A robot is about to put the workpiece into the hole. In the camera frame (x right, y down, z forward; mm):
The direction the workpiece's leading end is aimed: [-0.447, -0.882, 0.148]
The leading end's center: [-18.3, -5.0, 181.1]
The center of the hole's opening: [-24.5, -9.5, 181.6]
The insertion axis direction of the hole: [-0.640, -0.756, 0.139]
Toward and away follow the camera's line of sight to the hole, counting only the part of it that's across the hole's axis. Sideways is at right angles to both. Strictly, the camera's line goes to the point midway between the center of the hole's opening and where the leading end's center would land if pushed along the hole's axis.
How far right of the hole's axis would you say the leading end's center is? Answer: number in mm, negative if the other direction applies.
1.9

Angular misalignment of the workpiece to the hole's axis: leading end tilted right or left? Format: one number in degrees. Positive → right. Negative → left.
13

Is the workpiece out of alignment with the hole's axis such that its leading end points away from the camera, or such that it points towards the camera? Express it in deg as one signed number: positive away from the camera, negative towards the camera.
0

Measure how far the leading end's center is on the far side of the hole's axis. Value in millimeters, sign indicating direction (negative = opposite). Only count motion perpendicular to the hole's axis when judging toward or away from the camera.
0.4
